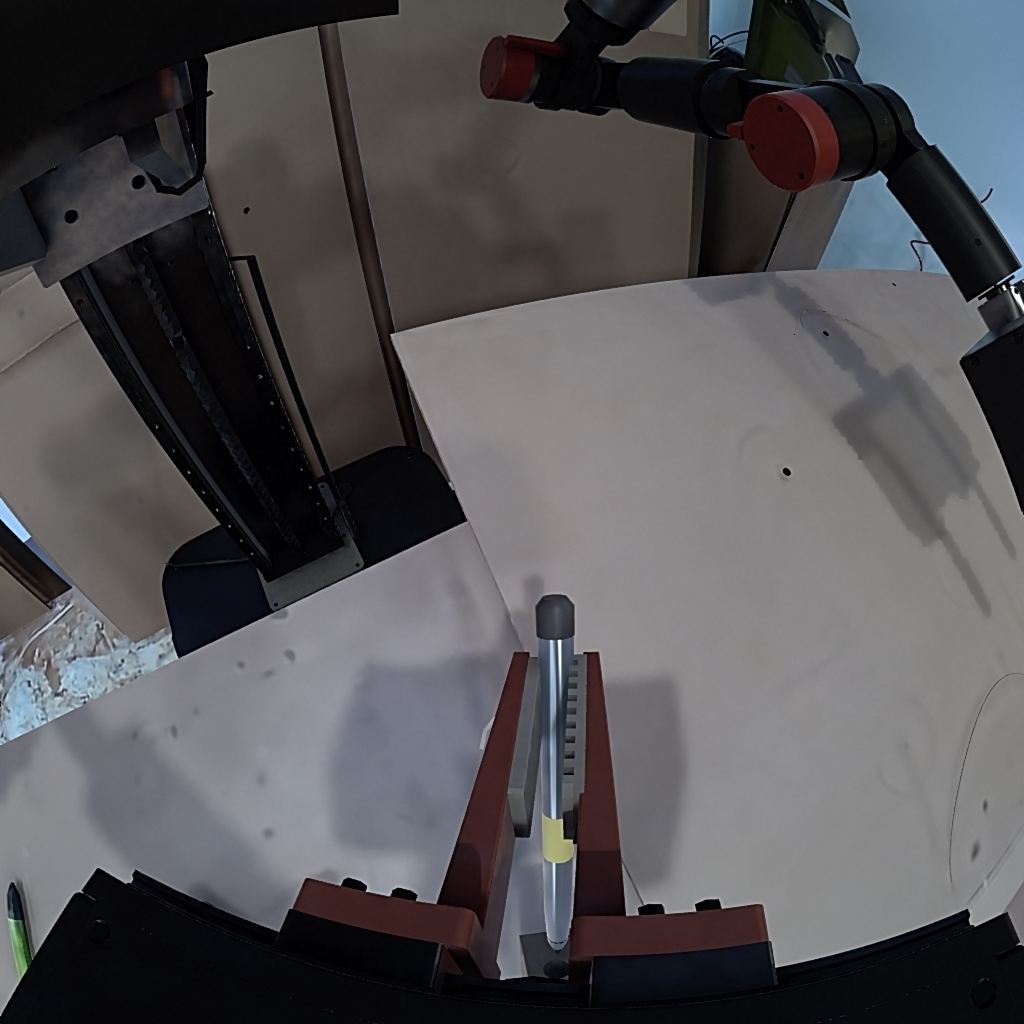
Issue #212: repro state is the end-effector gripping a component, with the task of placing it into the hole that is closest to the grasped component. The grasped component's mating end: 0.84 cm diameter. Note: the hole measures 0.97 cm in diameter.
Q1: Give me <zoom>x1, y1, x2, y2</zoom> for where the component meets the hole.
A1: <zoom>520, 890, 630, 1000</zoom>
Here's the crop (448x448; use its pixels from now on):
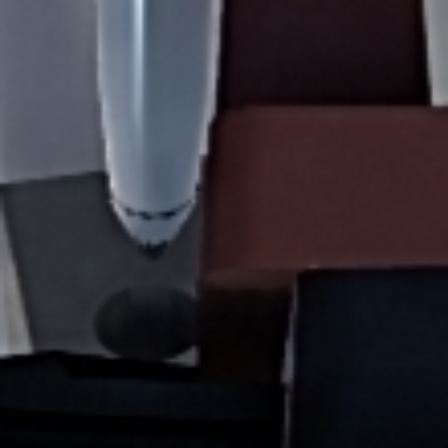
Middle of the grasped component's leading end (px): [152, 250]
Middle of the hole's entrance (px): [149, 323]
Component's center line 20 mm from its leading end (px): [154, 115]
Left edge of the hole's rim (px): [92, 324]
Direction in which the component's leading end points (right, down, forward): [0.04, 1.00, 0.08]
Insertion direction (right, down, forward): [0.05, 1.00, 0.00]
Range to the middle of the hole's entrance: 20.4 cm
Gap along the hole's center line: 0.0110 m
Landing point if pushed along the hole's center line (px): [154, 323]
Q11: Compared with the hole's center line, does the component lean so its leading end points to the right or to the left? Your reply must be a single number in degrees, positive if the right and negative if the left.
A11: -1
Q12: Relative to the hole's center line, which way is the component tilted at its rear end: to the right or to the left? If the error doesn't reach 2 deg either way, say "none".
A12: none
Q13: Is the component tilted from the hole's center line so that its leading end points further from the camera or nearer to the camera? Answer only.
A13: Further
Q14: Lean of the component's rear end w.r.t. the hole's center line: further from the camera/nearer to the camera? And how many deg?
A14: Nearer, 5 deg
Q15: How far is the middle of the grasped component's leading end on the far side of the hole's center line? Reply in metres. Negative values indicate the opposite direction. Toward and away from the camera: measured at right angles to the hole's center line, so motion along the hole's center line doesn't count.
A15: -0.0001
